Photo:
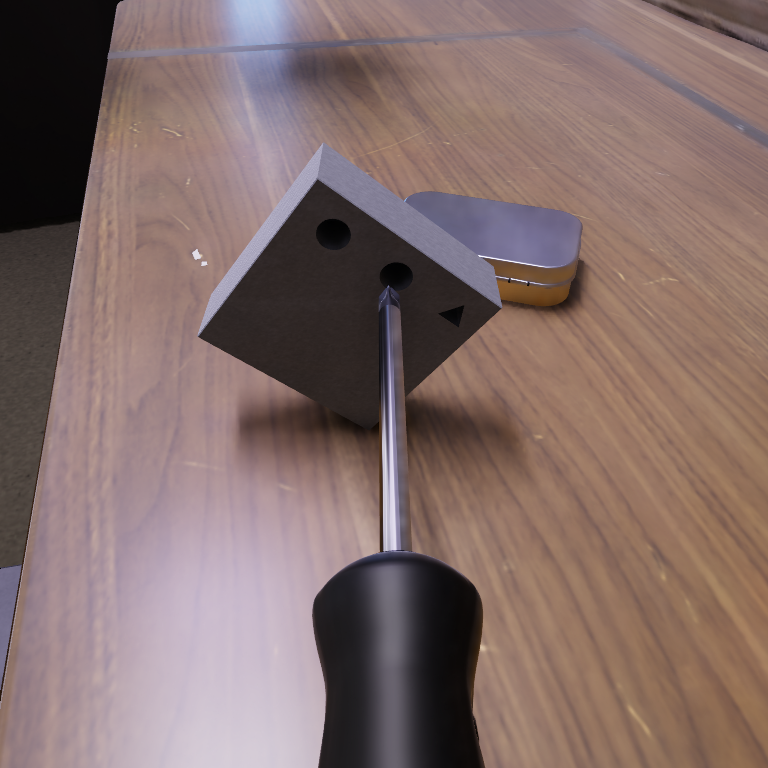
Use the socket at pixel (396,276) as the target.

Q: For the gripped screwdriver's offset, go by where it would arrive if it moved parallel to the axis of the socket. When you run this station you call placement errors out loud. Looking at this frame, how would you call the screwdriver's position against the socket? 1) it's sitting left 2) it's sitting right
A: 1
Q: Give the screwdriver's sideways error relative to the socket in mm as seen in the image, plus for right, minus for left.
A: -2 mm
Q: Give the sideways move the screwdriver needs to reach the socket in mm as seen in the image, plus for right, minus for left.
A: +2 mm
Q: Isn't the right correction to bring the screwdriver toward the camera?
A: No
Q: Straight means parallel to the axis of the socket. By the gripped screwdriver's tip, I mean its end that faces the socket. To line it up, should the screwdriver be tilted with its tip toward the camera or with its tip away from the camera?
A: Tilt it 3° with its tip toward the camera.
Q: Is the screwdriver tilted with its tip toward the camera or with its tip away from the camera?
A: It's tilted 3° with its tip away from the camera.
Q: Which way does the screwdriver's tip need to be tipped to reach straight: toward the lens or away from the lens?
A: Toward the lens, by 3°.
